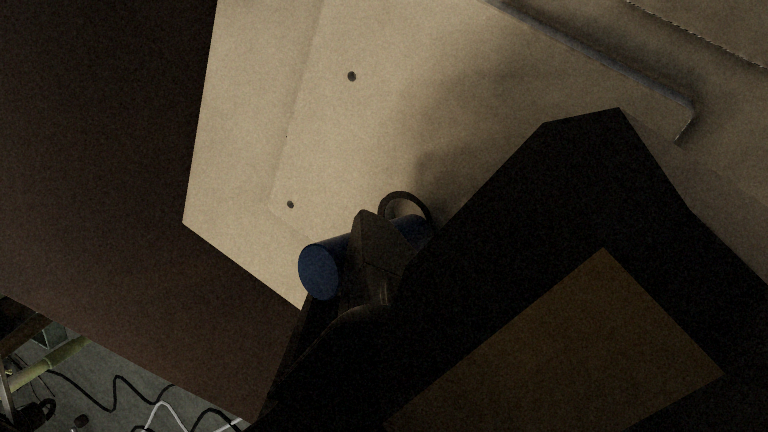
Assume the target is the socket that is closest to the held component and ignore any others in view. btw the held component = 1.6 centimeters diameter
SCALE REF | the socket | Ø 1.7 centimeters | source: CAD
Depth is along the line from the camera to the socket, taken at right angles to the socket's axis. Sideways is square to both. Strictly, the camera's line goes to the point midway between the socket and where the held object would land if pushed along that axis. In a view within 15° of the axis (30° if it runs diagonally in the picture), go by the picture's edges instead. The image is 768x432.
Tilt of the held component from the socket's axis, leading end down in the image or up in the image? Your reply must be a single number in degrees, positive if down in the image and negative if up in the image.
14
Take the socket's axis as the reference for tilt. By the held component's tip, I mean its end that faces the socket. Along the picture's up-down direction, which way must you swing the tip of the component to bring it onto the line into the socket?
Upward
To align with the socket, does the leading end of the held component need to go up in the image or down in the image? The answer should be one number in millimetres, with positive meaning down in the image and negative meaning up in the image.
-6.6
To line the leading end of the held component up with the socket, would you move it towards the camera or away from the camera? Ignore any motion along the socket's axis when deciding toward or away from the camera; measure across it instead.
away
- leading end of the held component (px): (415, 236)
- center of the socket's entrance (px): (404, 220)
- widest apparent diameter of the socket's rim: 49 px
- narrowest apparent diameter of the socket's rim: 39 px
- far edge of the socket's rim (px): (390, 234)
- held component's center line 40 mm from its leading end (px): (339, 264)
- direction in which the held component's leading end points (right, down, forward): [0.59, -0.17, 0.79]
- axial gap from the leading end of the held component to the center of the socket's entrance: 4.3 mm
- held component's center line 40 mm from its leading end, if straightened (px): (354, 296)
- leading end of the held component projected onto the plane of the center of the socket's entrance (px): (420, 231)
